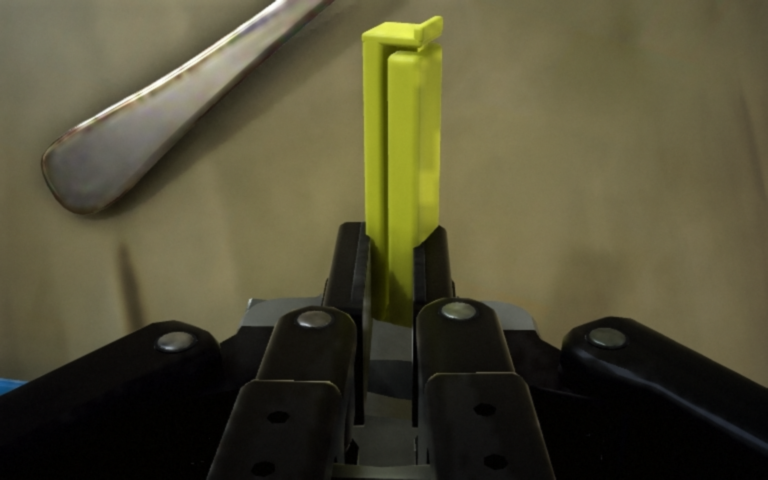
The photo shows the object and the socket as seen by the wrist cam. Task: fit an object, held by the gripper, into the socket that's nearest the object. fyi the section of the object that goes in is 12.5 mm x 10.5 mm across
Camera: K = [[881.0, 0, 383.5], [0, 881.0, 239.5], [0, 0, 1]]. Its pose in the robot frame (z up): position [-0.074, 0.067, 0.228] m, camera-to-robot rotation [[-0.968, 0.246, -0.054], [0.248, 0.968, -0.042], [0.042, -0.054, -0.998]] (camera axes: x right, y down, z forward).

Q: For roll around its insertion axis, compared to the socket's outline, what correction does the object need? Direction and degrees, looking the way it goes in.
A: Counterclockwise 21°

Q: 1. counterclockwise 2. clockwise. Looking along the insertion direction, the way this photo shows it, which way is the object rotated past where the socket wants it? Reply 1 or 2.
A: 2

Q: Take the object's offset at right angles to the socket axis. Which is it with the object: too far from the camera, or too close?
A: Too far from the camera, 0.8 mm.

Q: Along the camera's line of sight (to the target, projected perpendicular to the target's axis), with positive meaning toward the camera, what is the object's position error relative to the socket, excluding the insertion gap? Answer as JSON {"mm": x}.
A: {"mm": -0.8}

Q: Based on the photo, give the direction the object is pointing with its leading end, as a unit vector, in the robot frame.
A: [0.19, 0.86, -0.47]

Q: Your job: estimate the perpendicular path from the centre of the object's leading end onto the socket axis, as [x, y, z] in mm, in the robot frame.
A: [-0.1, 0.4, 0.7]

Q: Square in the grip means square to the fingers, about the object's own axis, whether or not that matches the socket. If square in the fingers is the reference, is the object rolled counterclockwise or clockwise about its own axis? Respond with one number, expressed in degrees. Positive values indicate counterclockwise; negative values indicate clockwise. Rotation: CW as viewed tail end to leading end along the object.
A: -20

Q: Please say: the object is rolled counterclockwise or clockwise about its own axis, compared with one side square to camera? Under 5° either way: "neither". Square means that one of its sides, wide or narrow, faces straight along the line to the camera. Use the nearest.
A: clockwise

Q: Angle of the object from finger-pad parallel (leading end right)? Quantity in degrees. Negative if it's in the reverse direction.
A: 0

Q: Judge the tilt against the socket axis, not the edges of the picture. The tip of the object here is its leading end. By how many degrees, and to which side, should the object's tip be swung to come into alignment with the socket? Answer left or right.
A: 7 degrees, left

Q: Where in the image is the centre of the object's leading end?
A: [401, 315]

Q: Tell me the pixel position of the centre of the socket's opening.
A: [393, 378]

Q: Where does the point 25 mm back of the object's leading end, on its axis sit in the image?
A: [401, 194]

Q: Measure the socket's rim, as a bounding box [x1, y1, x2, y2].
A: [363, 359, 423, 400]

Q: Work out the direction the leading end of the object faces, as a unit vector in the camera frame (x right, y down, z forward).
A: [0.01, 0.91, 0.42]

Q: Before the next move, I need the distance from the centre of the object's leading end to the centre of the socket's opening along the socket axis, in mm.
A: 13.8 mm

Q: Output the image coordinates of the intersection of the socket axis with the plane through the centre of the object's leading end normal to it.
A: [402, 317]

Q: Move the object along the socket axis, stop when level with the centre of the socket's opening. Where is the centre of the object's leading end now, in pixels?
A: [392, 375]
